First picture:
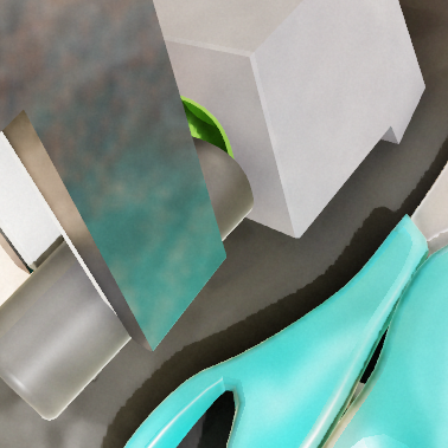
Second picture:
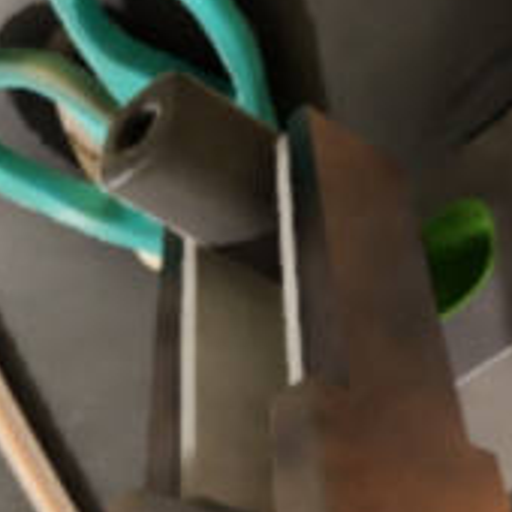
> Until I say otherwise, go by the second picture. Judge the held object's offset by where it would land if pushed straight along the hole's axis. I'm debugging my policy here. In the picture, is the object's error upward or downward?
Downward

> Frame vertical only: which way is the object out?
Toward the bottom

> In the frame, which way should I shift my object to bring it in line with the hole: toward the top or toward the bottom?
top

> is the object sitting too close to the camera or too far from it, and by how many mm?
too far from the camera, 7 mm

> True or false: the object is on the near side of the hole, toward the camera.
False

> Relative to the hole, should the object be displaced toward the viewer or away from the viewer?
Toward the viewer

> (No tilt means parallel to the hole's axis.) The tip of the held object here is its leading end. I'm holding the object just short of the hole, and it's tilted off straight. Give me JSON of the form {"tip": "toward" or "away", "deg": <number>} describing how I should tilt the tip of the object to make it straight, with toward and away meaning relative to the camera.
{"tip": "toward", "deg": 2}

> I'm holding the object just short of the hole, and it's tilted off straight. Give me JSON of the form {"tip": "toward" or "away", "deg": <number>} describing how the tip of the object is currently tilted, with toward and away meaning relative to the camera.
{"tip": "away", "deg": 2}

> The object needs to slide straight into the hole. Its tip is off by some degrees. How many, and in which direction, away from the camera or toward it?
2 degrees, away from the camera.
